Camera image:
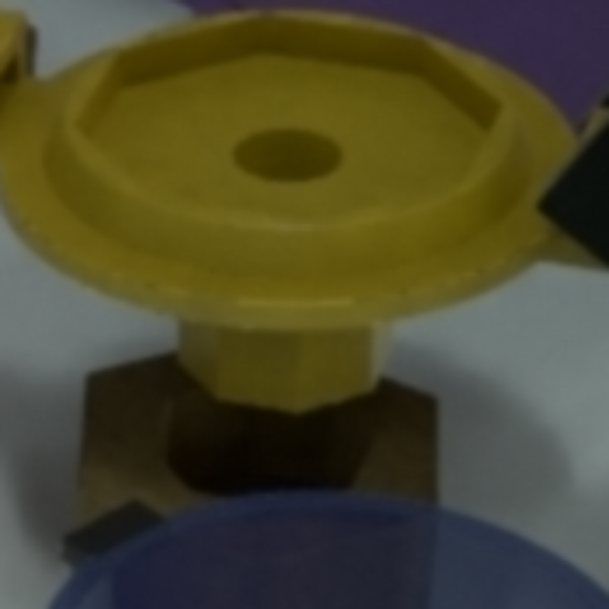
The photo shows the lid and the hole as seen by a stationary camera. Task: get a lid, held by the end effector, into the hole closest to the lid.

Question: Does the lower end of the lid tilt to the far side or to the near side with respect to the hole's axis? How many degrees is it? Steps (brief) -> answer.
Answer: If it were straight, the lid would be seen about 56° from end-on
It's seen about 59° from end-on
Its back end leans 59 - 56 = 3° to the far side, so its lower end points to the near side
=> near side, 3°
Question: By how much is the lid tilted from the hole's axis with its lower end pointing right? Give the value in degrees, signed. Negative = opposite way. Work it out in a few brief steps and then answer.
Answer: Lower end at (285, 357)
30 mm back along its center line: (288, 137)
If it were straight, that would be at (304, 146)
The difference has a component of 17.1 px left
At about 8.53 px/mm, that's 17.1 / 8.53 = 2.0 mm
Its back end leans asin(2.0 / 30) = 4° that way, so its lower end points right
=> +4
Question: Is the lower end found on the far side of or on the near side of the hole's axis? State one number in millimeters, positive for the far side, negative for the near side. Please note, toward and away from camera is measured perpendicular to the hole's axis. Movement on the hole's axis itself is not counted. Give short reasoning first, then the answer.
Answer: Lower end at (285, 357), hole at (260, 441)
Gap along the axis ≈ 2.9 mm
Pushed straight in, it lands at (283, 377)
Its miss has a component of 66.2 px to the far side
Scale that way ≈ 4.8 px/mm
Offset = 66.2 / 4.8 = 13.8 mm
=> +13.8
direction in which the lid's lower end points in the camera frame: [-0.02, 0.85, 0.52]
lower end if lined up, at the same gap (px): (262, 421)
